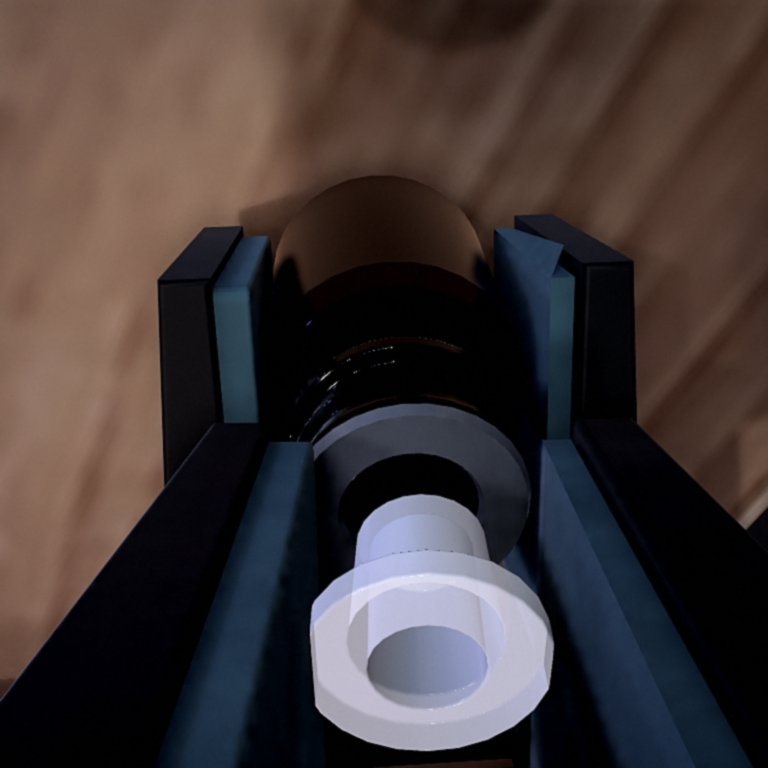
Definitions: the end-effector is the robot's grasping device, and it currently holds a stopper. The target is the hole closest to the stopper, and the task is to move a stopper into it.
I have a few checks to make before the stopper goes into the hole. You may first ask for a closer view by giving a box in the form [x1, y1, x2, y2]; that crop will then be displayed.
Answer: [240, 360, 570, 690]
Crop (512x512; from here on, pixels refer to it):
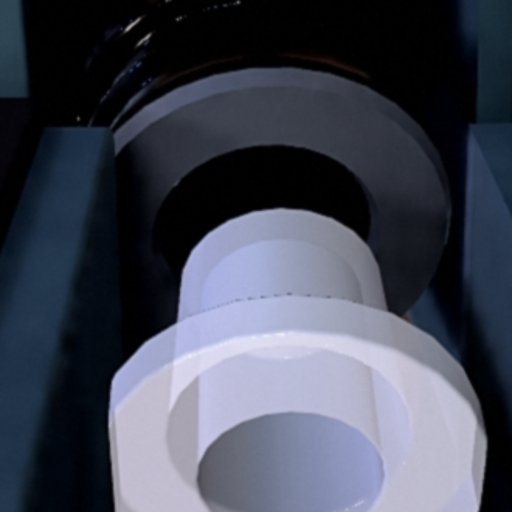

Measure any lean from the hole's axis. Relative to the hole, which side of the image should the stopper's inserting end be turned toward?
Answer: Left

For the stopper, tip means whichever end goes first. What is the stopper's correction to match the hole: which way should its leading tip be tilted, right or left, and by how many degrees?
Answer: Left, 3 degrees

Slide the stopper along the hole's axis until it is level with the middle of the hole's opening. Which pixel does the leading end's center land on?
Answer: (277, 263)

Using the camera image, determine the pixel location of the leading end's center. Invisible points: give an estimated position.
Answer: (280, 285)

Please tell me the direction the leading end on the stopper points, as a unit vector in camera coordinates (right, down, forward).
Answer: [0.00, -0.52, 0.85]

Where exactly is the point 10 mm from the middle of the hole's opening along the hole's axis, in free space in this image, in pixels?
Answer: (285, 380)

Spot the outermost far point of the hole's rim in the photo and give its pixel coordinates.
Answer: (277, 319)

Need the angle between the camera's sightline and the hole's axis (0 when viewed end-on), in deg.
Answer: 39°

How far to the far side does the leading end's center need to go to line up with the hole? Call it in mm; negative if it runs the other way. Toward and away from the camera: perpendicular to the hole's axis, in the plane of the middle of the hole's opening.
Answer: -1.8

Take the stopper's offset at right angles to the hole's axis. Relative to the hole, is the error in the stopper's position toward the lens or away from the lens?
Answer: Away from the lens

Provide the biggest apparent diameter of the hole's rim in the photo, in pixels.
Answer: 217 px

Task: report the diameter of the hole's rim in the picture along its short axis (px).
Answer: 168 px

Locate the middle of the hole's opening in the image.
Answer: (266, 238)

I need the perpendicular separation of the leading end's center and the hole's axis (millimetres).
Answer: 1.8 mm
